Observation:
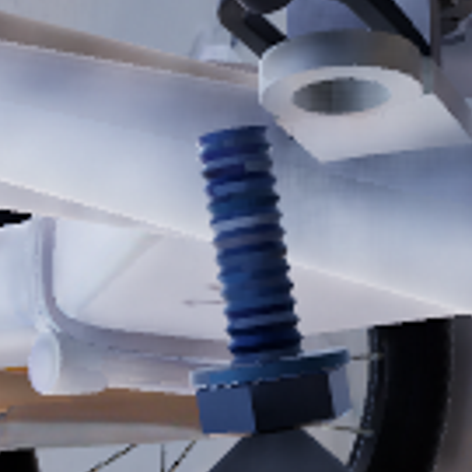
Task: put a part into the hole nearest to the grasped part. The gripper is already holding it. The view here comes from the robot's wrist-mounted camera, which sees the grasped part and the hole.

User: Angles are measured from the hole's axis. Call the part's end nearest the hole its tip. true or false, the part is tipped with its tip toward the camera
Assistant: true
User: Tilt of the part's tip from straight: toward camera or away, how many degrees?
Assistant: Toward, 11°
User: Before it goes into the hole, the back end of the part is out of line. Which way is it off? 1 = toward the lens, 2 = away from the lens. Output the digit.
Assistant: 2
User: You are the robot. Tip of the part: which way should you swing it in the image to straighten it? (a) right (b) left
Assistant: a
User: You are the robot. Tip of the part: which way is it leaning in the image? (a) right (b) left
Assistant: b
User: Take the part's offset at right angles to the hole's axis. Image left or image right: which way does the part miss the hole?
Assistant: Image left
